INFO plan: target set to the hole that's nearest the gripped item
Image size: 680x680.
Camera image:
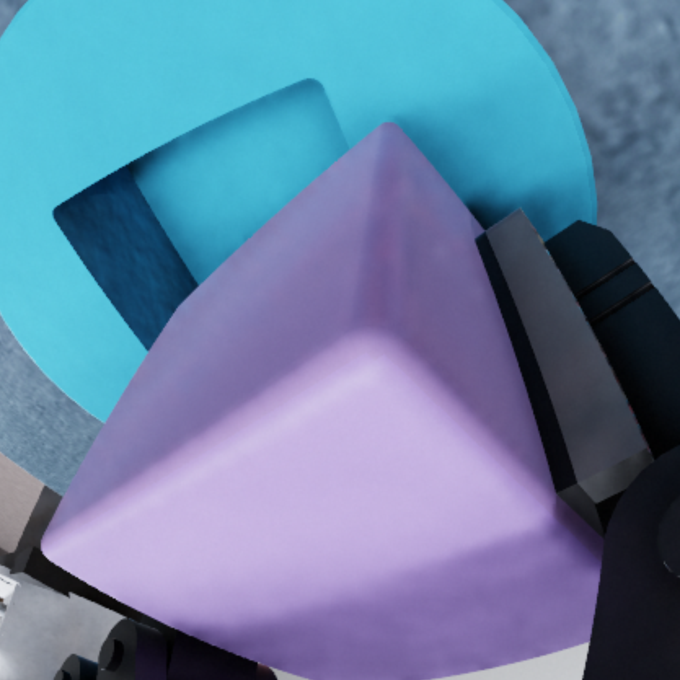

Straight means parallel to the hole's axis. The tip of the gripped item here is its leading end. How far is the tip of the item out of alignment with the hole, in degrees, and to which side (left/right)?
3 degrees, right

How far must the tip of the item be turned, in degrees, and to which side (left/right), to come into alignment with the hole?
3 degrees, left

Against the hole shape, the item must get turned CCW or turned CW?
CW

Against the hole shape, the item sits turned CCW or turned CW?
CCW

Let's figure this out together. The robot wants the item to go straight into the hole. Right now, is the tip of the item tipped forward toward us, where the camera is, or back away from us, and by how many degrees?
Back away from us, 3 degrees.

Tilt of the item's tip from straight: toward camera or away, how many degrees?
Away, 3°

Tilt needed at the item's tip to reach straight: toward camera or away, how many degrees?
Toward, 3°

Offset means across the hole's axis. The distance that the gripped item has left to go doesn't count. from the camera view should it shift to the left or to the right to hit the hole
to the left

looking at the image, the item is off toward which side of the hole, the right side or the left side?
the right side
